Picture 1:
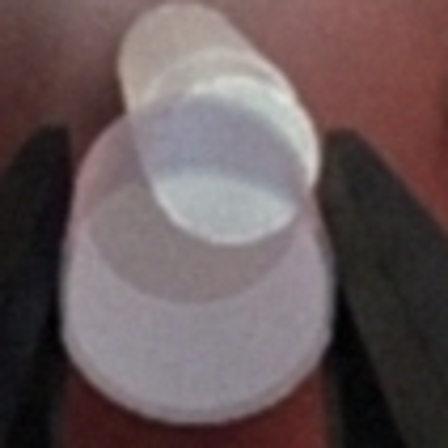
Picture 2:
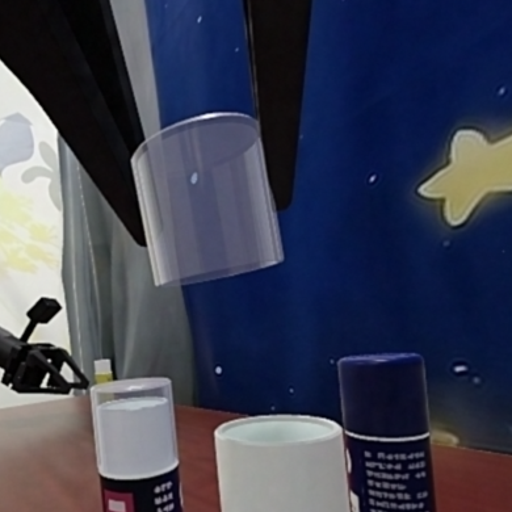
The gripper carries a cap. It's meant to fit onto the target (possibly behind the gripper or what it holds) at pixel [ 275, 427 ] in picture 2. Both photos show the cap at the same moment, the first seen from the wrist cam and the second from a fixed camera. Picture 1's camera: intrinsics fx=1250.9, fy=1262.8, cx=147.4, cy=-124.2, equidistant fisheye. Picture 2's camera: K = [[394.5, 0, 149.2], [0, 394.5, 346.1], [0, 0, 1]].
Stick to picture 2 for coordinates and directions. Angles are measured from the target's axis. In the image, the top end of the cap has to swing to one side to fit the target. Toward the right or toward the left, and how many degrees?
Toward the right, 5°

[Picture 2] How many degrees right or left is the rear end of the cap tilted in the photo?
5° left.

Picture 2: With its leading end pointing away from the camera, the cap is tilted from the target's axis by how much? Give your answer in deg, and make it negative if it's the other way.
5

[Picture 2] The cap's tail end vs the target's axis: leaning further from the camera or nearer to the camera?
Nearer

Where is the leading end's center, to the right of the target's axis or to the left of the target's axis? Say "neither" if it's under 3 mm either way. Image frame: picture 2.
Left

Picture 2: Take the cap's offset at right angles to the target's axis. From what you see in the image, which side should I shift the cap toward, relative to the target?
The right

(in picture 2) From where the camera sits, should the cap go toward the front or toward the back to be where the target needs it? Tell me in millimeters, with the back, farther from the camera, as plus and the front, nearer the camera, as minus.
-2.7 mm

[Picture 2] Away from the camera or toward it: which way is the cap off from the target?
away
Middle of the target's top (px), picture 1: (234, 161)
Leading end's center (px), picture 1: (193, 206)
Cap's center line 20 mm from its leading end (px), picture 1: (196, 282)
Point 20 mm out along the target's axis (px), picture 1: (255, 200)
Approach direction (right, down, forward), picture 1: [-0.05, 0.00, 1.00]
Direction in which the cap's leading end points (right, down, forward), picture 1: [0.02, -0.10, 1.00]
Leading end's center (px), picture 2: (217, 274)
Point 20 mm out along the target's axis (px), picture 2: (265, 320)
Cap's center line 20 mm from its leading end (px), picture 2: (199, 172)
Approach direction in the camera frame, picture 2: [0.10, 1.00, 0.01]
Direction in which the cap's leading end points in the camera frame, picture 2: [0.19, 0.98, 0.08]
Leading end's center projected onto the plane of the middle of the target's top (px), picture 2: (232, 426)
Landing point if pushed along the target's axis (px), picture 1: (172, 146)
